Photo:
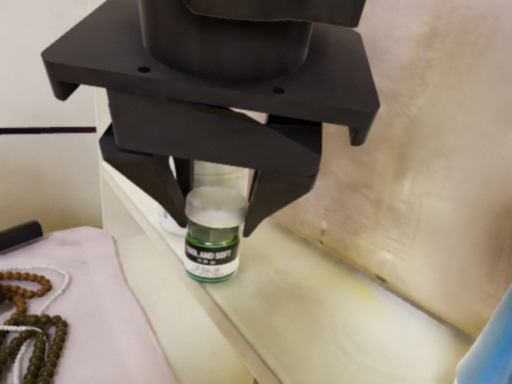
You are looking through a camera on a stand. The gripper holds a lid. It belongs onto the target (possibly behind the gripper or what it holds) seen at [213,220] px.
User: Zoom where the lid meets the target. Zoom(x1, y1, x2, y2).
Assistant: zoom(150, 150, 270, 270)
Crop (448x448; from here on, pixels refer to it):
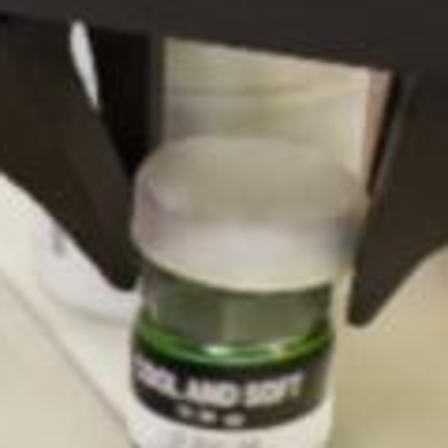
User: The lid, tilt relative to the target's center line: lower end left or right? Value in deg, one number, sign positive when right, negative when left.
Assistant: -3
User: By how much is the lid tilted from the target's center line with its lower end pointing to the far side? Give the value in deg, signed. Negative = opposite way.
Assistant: +5
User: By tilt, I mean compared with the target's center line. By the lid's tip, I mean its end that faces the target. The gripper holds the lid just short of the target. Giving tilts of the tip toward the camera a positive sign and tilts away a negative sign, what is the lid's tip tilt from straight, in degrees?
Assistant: -5°
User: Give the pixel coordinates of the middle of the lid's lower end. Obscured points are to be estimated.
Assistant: (248, 237)
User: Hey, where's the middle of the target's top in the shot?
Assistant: (237, 261)
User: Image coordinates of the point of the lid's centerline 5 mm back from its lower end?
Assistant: (251, 205)
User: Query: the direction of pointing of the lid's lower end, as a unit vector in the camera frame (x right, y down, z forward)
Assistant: [-0.14, 0.92, 0.37]
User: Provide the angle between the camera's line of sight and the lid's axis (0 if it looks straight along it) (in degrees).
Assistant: 64
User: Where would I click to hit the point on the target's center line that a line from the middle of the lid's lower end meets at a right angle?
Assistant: (239, 233)
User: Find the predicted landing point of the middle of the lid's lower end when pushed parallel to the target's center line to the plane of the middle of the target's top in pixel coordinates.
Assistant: (246, 265)
